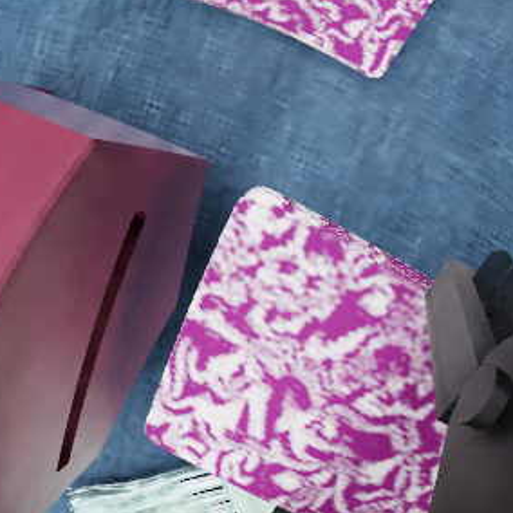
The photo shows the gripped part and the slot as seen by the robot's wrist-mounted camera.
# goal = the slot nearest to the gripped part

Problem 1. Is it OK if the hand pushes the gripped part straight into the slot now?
Not yet. Tilt the gripped part's back end 3 degrees toward the camera, pivoting on its leading end. Turn it 12 degrees clockwise, as seen from its back end. Move the gripped part 13.3 mm down in the image and 6.3 mm away from the camera. Then push it straight in.
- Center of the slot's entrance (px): [90, 356]
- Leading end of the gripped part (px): [182, 325]
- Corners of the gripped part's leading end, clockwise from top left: [236, 192], [245, 187], [149, 422], [140, 435]
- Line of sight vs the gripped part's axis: 80 degrees

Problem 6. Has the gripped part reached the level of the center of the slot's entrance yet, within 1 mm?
No
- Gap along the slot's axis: 15.4 mm
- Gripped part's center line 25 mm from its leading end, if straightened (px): [303, 389]
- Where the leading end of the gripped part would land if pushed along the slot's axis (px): [113, 289]
